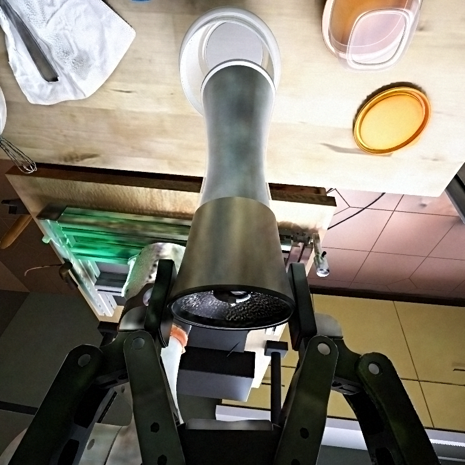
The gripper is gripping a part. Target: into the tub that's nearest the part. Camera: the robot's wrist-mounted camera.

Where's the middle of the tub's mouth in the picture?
(226, 79)

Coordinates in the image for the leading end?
(237, 97)

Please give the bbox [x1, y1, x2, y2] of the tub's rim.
[181, 22, 273, 124]

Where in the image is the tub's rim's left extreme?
(180, 64)

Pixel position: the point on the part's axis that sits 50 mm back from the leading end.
(236, 137)

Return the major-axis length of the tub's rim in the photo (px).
102 px

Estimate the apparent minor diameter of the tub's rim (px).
92 px

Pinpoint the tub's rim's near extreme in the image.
(239, 24)

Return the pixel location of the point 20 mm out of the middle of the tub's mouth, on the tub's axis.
(224, 88)

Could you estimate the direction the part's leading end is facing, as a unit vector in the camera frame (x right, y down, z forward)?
[0.03, -0.84, 0.55]

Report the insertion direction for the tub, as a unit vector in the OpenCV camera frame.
[0.10, -0.73, 0.68]

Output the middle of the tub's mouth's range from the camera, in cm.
28.6 cm

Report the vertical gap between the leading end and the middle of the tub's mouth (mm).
28.1 mm

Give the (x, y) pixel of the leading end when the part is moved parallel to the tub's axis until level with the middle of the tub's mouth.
(240, 85)

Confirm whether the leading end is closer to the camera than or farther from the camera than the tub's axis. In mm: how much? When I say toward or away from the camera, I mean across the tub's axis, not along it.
farther, 1.0 mm

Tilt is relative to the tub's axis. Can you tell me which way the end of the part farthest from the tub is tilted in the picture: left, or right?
Right

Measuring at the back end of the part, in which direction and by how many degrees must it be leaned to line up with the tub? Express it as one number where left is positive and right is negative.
+6.4°

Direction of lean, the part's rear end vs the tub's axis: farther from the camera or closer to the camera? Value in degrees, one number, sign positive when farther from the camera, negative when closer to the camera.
+8.5

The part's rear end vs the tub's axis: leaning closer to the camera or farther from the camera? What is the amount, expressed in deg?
farther, 8.5°

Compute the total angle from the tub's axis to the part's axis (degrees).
10.6°
